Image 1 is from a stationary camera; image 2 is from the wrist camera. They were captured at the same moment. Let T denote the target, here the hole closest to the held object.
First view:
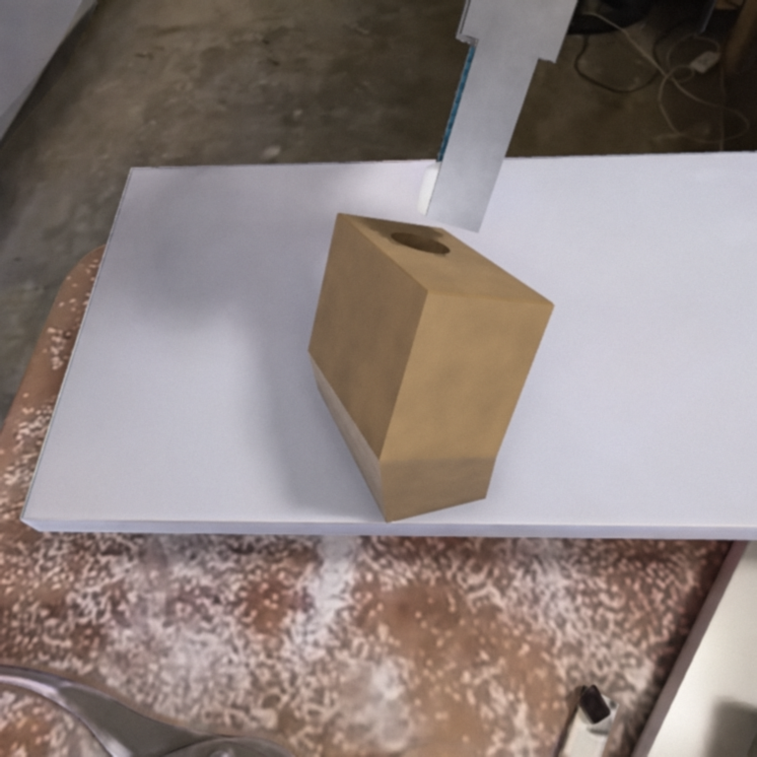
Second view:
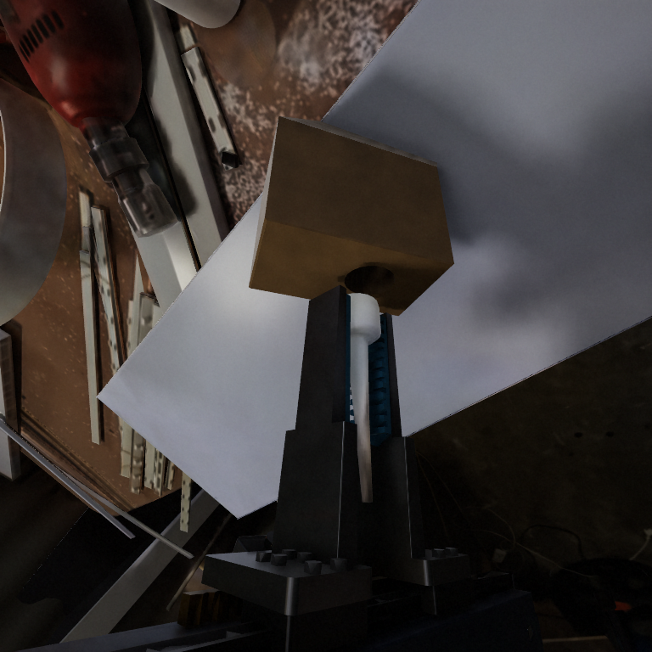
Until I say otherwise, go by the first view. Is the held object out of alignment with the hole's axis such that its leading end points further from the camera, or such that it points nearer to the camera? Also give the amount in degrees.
further, 0.5°

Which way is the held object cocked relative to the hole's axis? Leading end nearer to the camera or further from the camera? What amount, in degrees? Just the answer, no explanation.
further, 0.5°

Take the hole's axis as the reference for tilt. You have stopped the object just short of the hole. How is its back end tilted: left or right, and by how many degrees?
Left, 3.4°

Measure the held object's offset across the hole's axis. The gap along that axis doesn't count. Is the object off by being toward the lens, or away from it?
Toward the lens, 3 mm.

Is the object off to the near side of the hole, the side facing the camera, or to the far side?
near

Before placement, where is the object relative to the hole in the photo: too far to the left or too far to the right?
It's too far to the right.
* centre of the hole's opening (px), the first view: (420, 242)
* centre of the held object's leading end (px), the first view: (445, 214)
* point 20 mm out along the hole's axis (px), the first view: (436, 183)
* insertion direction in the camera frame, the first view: [-0.24, 0.87, 0.43]
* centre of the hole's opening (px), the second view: (369, 281)
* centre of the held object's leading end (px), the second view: (354, 306)
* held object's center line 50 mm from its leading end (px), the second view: (362, 433)
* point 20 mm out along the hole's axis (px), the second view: (371, 323)
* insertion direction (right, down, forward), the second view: [0.02, -0.89, 0.46]
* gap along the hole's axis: 12 mm
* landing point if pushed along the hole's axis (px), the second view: (353, 282)
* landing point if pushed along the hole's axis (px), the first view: (435, 249)

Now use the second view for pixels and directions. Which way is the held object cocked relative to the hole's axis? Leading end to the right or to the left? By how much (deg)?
left, 2.5°

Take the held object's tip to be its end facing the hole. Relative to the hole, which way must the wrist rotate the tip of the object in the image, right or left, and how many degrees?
Right, 2.5 degrees
